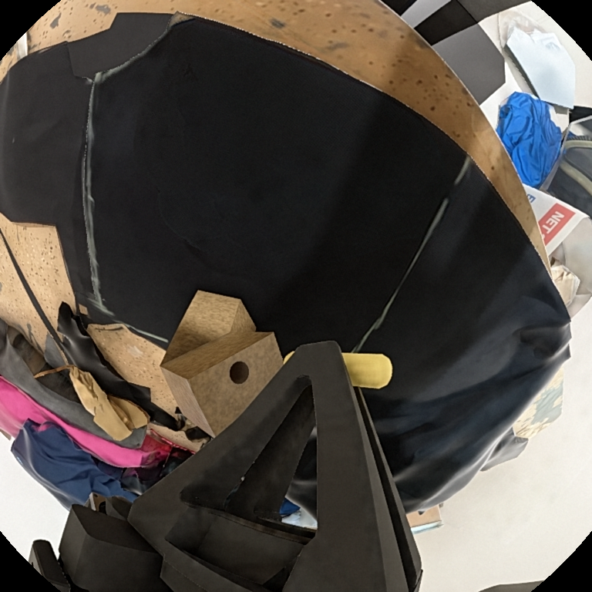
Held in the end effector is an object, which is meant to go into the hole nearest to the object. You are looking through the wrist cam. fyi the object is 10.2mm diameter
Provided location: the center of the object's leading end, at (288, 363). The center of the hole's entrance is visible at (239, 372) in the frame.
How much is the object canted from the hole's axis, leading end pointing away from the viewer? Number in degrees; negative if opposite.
-7
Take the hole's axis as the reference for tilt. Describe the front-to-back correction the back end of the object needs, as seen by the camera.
Leaning toward the camera
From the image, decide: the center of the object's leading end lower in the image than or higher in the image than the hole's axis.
Higher
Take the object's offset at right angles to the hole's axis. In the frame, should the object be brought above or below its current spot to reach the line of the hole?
Below
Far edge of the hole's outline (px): (249, 374)
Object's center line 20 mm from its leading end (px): (334, 368)
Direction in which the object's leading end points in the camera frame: [-0.79, 0.07, 0.61]
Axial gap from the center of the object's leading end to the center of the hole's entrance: 32 mm
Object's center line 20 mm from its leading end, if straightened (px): (330, 367)
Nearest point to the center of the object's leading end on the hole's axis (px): (286, 382)
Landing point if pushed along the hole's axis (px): (241, 357)
